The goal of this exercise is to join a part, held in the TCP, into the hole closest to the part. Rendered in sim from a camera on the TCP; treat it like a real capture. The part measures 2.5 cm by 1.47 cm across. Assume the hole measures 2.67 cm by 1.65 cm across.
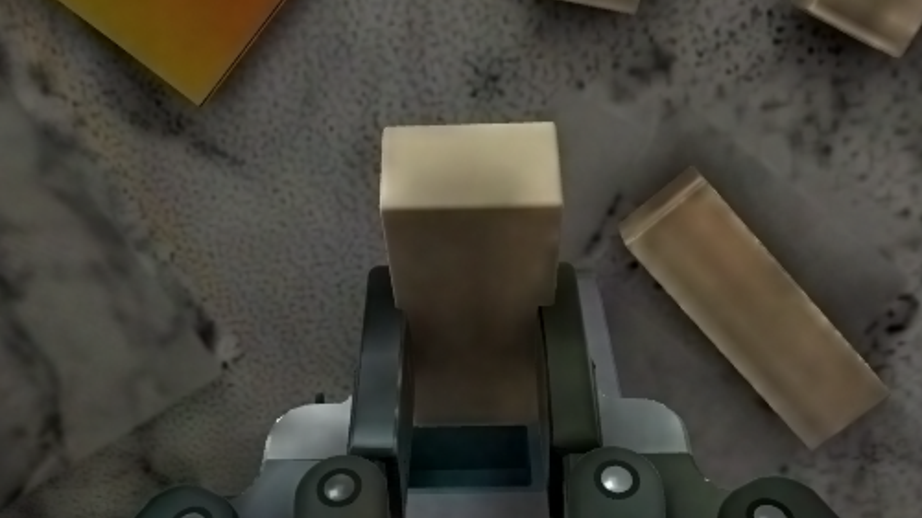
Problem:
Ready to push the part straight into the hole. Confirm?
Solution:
No. Swing the part's tail end 22° farther from the camera, pivoting on its leading end. Shift the part 0.3 cm left. Then guide it straight in.
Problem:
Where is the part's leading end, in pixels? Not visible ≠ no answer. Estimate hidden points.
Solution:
[477, 391]
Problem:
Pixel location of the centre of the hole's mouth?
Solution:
[464, 455]
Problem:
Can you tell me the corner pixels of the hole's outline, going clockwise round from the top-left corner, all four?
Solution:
[402, 426], [527, 424], [532, 486], [398, 488]
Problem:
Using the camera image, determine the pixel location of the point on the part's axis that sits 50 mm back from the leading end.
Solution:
[473, 258]
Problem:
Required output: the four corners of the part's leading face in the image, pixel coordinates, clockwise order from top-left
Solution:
[415, 358], [538, 355], [543, 426], [414, 428]
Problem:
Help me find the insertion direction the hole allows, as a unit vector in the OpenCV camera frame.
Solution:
[0.04, 0.87, 0.49]
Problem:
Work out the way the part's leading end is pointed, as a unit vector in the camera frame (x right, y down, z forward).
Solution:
[0.05, 0.62, 0.78]
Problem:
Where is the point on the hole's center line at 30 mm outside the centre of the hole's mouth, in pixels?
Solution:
[460, 343]
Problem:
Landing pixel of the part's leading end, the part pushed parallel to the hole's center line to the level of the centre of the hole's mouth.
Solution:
[479, 455]
